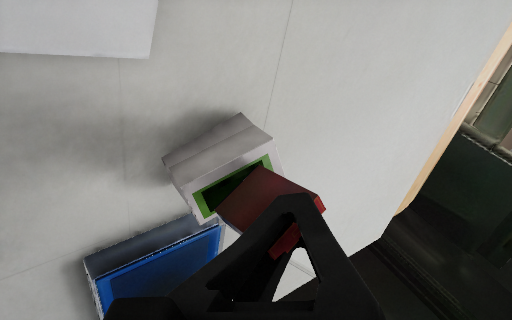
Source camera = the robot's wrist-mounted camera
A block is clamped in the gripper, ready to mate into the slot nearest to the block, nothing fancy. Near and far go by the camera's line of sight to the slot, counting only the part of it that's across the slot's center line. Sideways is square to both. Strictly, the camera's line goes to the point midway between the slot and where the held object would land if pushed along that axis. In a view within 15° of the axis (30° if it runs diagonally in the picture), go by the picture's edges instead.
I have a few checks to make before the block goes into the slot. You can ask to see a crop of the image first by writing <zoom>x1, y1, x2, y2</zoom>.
<zoom>180, 140, 330, 290</zoom>
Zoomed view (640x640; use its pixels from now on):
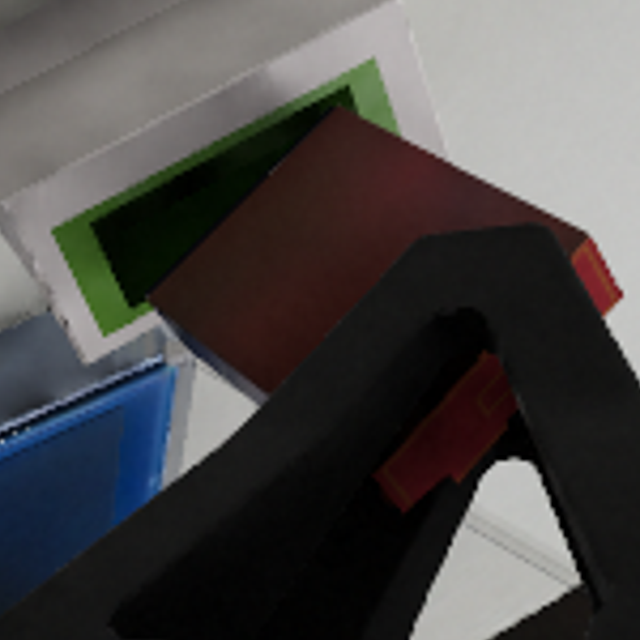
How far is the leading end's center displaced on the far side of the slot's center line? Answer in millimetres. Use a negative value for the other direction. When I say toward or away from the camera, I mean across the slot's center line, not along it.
-1
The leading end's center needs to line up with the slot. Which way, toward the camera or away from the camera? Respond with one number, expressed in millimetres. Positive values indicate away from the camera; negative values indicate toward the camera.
1
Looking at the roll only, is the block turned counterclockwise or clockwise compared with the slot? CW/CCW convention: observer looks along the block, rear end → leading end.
counterclockwise
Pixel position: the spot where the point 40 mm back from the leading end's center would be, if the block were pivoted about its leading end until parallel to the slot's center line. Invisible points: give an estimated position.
(422,405)
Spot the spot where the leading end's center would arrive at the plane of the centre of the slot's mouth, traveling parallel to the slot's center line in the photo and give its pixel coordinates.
(234,196)
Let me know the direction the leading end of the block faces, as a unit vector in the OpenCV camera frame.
[-0.59, -0.29, 0.75]
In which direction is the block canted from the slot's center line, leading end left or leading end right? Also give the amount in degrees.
left, 10°
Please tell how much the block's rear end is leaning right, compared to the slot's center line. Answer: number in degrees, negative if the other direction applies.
10
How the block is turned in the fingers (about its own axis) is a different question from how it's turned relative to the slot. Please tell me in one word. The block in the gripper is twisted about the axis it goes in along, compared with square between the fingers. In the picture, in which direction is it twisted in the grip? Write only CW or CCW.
CCW
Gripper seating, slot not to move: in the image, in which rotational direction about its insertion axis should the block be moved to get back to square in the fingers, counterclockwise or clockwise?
Clockwise
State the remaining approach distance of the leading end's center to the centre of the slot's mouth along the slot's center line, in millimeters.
7 mm
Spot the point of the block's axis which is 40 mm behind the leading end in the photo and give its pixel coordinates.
(484,369)
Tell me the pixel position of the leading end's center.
(258,223)
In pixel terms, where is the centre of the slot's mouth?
(239,196)
